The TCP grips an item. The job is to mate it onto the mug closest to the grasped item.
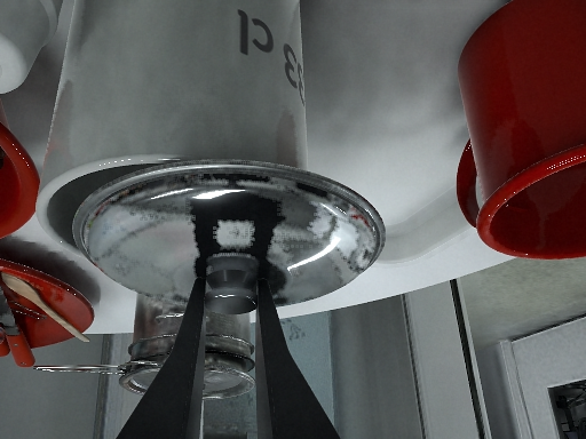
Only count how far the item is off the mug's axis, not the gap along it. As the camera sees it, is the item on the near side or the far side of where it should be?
the far side

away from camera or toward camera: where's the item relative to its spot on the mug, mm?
away from camera, 3.7 mm

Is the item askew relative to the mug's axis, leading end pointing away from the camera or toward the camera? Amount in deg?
away, 1°

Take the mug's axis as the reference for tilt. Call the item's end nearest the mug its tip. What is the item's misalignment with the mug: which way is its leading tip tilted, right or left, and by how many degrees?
Right, 2 degrees

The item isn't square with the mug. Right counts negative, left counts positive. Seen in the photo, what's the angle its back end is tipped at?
2°

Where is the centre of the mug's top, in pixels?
(180, 231)

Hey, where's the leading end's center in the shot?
(233, 243)

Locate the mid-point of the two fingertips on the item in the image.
(234, 291)

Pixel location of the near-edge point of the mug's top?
(174, 158)

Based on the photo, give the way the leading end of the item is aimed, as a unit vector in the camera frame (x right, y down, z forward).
[-0.02, -0.88, 0.48]

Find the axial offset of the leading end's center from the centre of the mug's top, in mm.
2.0 mm

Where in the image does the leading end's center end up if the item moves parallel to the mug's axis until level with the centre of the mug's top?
(233, 237)

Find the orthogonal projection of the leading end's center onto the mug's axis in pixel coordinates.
(179, 237)
